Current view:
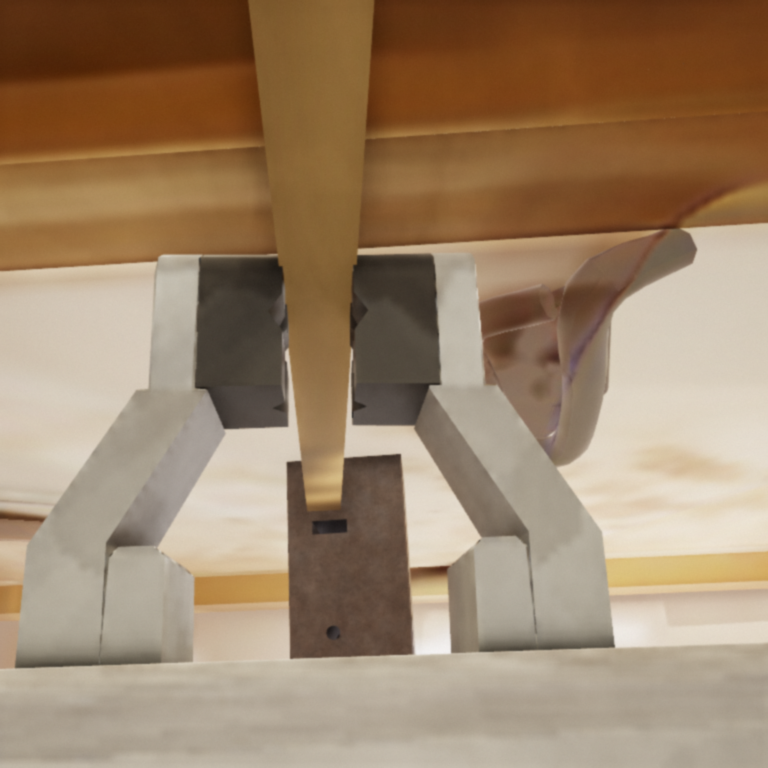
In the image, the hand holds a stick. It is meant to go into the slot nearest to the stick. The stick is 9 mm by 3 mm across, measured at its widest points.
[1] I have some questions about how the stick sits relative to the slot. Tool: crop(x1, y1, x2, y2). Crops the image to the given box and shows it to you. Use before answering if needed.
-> crop(260, 460, 360, 560)
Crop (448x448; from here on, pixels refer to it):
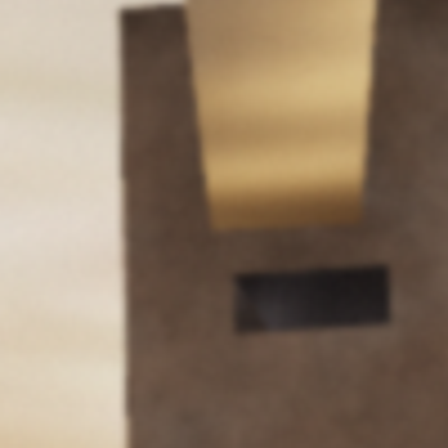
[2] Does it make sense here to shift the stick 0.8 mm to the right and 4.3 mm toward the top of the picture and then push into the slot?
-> No. That move goes the wrong way. Tilt the stick's tail end 6° to the left, pivoting on its leading end. Shift the stick 0.8 mm to the right and 4.3 mm toward the bottom of the picture. Then slide it straight in.
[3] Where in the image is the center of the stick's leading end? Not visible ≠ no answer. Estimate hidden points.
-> (285, 202)
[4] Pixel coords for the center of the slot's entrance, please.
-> (311, 299)
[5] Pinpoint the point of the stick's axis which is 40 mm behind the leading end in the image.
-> (281, 43)
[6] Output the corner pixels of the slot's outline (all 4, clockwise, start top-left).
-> (233, 275), (388, 264), (390, 324), (234, 334)
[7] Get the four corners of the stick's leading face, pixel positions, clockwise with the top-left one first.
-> (210, 181), (358, 174), (360, 223), (211, 229)
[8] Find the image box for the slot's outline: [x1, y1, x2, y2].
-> [233, 264, 390, 334]
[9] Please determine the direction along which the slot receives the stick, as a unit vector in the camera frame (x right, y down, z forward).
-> [0.05, 0.34, 0.94]
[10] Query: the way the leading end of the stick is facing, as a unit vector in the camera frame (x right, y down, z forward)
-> [-0.06, 0.33, 0.94]
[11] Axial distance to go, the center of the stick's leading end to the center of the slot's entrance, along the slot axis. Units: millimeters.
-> Can't tell exactly from nearly end-on: roughly 4 to 30 mm. A side view would help.
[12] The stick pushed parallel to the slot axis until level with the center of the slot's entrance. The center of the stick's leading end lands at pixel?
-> (300, 231)
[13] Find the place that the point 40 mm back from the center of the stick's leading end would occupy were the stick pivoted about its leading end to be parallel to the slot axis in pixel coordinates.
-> (195, 35)
